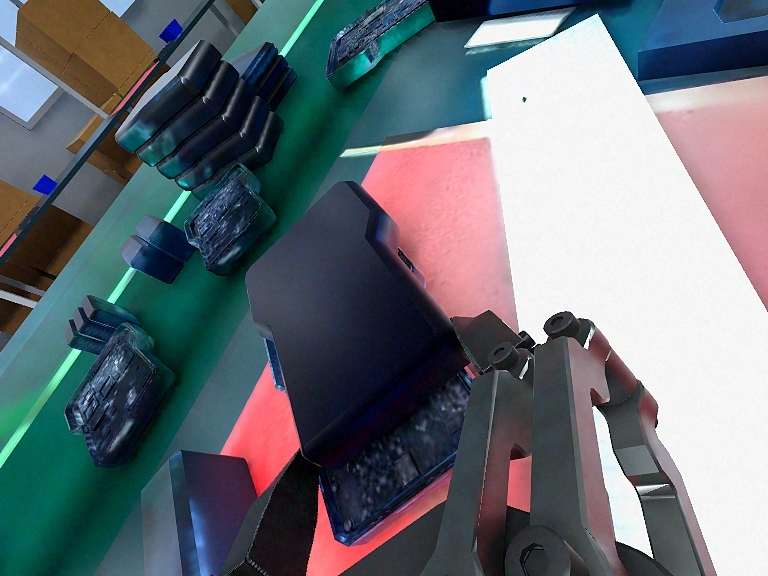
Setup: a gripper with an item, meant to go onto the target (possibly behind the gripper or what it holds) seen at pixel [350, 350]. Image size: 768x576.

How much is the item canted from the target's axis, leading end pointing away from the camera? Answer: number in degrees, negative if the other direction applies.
-1.4

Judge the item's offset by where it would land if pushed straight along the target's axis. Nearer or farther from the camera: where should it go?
nearer

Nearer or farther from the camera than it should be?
farther

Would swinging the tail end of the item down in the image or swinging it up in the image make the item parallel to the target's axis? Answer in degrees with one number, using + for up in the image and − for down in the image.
-0.3

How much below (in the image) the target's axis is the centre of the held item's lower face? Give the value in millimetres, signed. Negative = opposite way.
-18.8

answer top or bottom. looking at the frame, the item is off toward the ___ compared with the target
top
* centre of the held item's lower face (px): [347, 307]
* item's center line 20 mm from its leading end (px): [323, 290]
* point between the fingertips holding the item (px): [382, 379]
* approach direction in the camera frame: [0.53, 0.45, 0.72]
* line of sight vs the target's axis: 42.9°
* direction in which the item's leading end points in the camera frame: [0.54, 0.46, 0.70]
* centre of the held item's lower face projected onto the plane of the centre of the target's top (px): [349, 308]
